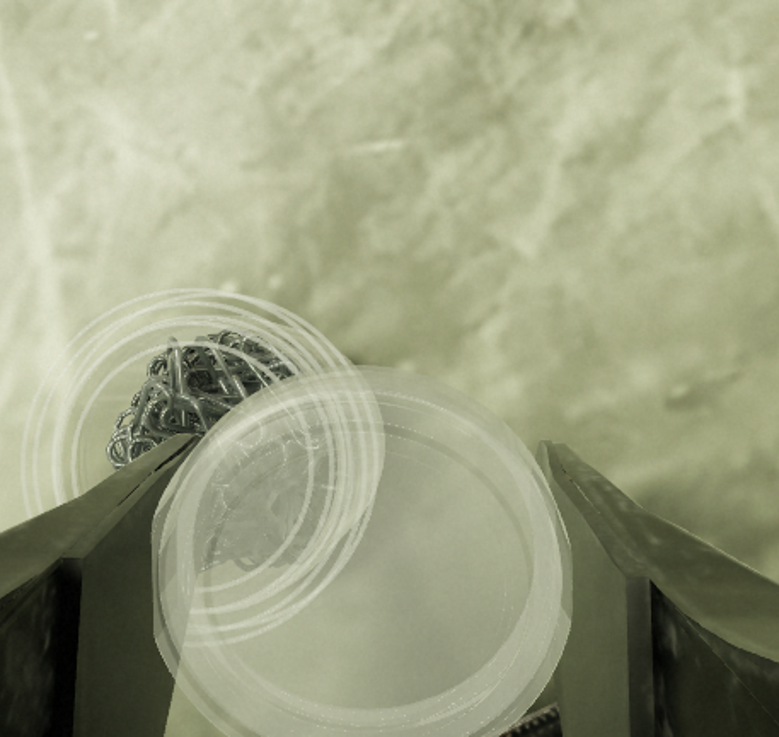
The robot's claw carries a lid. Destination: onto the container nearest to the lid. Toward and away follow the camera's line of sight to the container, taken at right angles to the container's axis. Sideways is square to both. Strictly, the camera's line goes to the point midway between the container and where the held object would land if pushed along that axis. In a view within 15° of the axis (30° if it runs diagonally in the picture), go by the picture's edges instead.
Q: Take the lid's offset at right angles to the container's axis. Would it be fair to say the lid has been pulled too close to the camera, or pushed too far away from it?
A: pulled

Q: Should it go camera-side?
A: No.

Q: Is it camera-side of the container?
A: Yes.

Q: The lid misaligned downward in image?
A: Yes

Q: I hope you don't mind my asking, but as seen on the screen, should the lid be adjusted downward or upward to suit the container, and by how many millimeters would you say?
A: Upward, 25.9 mm

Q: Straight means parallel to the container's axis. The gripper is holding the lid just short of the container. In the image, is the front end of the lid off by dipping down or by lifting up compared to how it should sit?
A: up

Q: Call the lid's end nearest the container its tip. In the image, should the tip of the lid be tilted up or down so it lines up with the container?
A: down
